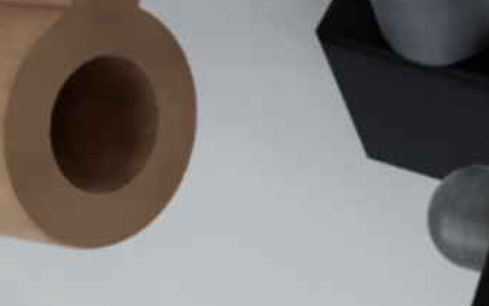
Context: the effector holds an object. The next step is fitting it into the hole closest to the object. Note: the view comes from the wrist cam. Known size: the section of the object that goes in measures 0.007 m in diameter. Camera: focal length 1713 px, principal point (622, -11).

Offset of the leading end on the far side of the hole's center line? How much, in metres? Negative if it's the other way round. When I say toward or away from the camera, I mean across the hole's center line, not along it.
-0.0003
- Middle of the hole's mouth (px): (106, 124)
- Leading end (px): (440, 207)
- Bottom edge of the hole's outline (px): (95, 194)
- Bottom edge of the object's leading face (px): (431, 249)
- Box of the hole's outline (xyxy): [49, 55, 158, 193]
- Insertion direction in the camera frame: [-0.85, -0.04, 0.53]

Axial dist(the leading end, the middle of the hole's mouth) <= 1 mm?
No
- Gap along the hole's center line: 0.0339 m
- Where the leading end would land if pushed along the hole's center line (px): (97, 162)
